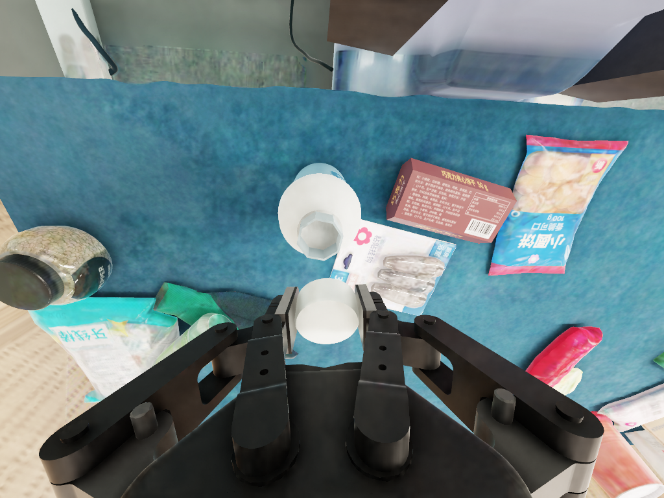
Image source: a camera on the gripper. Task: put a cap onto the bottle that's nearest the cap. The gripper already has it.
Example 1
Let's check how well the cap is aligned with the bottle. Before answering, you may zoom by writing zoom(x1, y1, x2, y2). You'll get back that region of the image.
zoom(220, 210, 400, 390)
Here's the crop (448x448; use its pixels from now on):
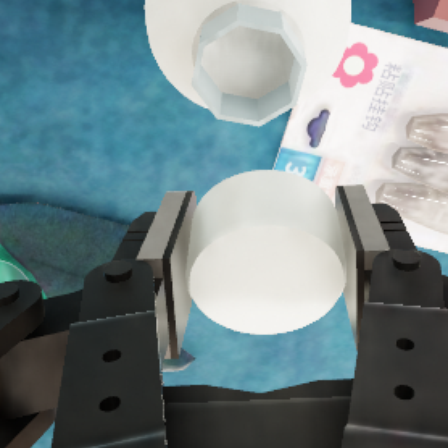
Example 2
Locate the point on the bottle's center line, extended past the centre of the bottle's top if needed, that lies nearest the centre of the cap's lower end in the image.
x=249, y=120
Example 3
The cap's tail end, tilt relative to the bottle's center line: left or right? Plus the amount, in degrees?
0.3° left
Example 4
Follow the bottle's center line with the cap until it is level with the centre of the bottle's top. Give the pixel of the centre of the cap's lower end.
x=263, y=173
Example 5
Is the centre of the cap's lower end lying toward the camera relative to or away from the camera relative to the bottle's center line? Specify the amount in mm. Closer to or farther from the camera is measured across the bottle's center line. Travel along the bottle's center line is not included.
30.0 mm away
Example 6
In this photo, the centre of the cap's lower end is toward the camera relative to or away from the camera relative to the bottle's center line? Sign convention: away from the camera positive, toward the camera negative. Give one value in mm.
30.0
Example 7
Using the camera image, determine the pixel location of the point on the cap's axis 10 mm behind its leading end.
x=266, y=258
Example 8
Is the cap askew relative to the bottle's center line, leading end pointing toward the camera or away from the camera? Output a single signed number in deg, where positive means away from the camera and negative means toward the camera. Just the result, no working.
-5.0
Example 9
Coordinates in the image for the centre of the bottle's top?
x=248, y=75
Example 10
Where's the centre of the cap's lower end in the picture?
x=265, y=228
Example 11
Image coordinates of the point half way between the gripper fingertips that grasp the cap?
x=266, y=234
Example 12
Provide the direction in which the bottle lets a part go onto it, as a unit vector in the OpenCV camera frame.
[-0.05, -0.44, 0.90]
